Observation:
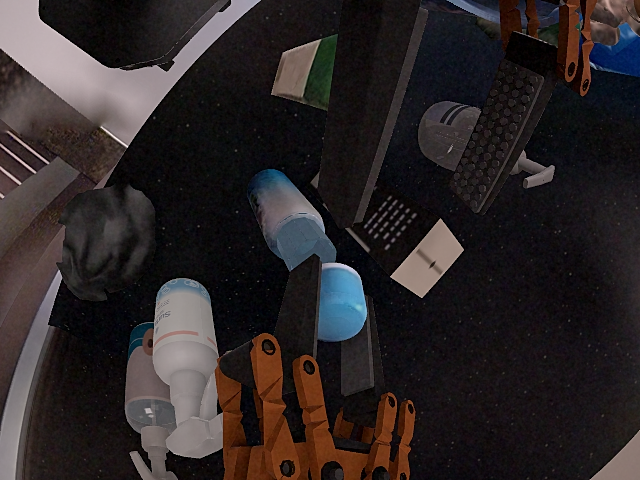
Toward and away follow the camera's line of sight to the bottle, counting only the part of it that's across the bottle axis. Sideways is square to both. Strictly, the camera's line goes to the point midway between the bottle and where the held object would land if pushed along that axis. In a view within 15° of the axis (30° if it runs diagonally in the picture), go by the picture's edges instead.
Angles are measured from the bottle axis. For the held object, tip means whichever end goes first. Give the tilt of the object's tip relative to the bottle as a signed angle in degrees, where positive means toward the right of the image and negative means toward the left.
+18.9°
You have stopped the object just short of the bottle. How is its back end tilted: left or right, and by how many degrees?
Left, 18.9°
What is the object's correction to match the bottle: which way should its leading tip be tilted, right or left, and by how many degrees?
Left, 18.9 degrees
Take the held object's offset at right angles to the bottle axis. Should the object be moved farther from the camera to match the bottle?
No
